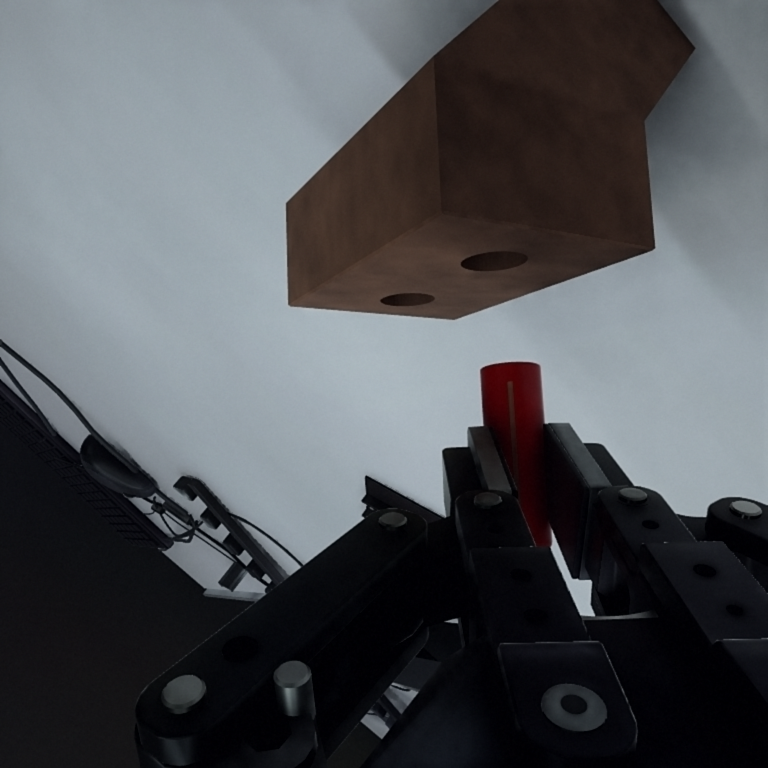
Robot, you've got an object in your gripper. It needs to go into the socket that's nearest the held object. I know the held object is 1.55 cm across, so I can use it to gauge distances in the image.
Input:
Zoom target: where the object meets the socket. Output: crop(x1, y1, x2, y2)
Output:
crop(340, 130, 760, 550)
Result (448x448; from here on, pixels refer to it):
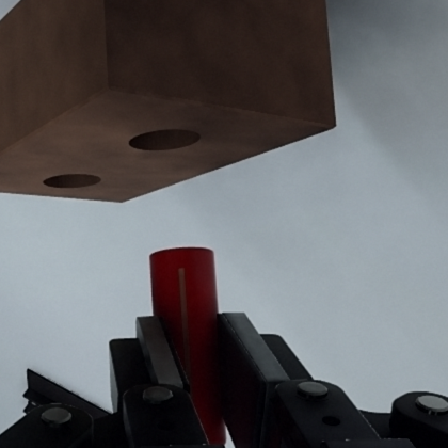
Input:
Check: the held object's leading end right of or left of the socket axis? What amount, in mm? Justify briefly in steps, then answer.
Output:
Leading end at (181, 253), socket at (164, 140)
Gap along the axis ≈ 25.2 mm
Pushed straight in, it lands at (175, 151)
Its miss has a component of 10.3 px right
Scale that way ≈ 4.25 px/mm
Offset = 10.3 / 4.25 = 2.4 mm
Final answer: Right, 2.4 mm
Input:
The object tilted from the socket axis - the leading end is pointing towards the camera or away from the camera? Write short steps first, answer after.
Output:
If it were straight, the object would be seen about 83° from end-on
It's seen about 79° from end-on
Its tail end leans 83 - 79 = 4° towards the camera, so its leading end points away from the camera
Final answer: Away
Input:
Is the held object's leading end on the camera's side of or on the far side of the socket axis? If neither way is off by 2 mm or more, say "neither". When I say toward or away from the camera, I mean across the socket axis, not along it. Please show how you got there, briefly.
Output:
Leading end at (181, 253), socket at (164, 140)
Gap along the axis ≈ 25.2 mm
Pushed straight in, it lands at (175, 151)
Its miss has a component of 12.1 px away from the camera
Scale that way ≈ 1.15 px/mm
Offset = 12.1 / 1.15 = 10.5 mm
Final answer: Far side
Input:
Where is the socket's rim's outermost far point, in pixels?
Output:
(165, 150)
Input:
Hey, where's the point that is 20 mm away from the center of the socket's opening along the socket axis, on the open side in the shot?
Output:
(169, 225)
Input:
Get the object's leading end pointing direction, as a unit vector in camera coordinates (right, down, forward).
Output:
[-0.03, -0.98, 0.17]
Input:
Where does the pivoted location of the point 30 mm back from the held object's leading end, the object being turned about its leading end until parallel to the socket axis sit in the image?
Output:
(188, 378)
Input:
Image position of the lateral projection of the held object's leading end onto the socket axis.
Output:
(170, 248)
